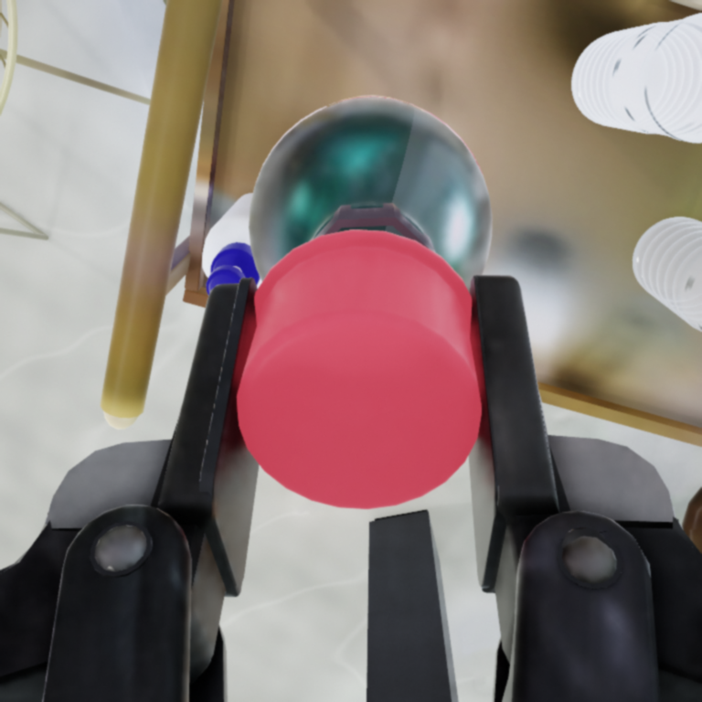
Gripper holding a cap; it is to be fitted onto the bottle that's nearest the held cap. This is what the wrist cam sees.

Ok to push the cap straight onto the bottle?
Not yet. Tilt the cap's tail end 12° toward the top of the picture, pivoting on its leading end. Move the cap 0.7 mm to the right. Then guide it straight on.
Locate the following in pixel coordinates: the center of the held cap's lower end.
(363, 334)
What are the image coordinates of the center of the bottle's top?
(370, 286)
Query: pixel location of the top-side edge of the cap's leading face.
(362, 227)
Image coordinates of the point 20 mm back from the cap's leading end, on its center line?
(358, 419)
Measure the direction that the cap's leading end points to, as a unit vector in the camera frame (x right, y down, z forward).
[0.04, -0.53, 0.84]
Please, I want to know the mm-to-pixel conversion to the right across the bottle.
5.6
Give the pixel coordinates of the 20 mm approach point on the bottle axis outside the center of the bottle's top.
(368, 320)
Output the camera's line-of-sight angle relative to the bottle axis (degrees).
15°
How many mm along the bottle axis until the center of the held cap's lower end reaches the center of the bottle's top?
Hard to tell when looking along the axis: roughly 17 to 31 mm. A side view would help.
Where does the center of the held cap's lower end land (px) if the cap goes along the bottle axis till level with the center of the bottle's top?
(365, 286)
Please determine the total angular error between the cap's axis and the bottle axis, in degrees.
13°
